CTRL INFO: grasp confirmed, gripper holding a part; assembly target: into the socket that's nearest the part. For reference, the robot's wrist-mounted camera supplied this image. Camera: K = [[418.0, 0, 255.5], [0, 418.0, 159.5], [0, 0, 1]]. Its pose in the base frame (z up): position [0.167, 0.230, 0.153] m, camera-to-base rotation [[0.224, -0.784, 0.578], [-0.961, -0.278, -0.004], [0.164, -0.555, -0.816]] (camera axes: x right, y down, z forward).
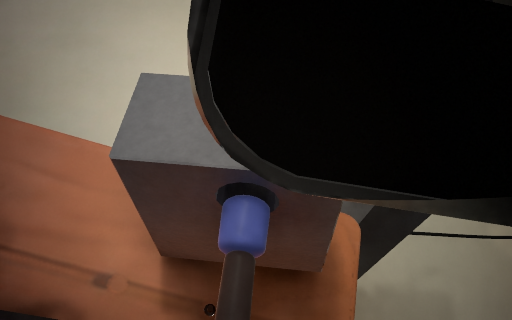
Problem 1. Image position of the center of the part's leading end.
(247, 201)
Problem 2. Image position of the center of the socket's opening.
(247, 199)
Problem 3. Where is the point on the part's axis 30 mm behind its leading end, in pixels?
(232, 316)
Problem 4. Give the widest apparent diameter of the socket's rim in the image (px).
64 px
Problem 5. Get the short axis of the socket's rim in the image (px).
32 px
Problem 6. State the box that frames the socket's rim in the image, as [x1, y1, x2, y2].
[215, 182, 279, 215]
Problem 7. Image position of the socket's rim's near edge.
(249, 182)
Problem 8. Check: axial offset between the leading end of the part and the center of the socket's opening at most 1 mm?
yes
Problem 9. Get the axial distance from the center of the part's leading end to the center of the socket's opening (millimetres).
0.3 mm
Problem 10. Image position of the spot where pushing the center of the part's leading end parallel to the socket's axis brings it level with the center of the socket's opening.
(247, 200)
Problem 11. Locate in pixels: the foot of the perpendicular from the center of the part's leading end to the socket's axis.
(247, 200)
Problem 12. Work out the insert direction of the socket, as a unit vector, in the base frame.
[0.99, 0.11, 0.00]
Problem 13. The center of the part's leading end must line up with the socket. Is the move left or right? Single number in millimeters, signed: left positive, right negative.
0.1
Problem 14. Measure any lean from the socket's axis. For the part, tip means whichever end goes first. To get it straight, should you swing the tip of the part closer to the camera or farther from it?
farther
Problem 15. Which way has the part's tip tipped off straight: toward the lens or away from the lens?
Toward the lens, by 5°.
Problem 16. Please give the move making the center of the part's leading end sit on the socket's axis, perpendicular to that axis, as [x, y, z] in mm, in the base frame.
[0.0, 0.2, 0.5]
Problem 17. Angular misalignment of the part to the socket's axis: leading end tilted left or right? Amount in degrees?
left, 1°
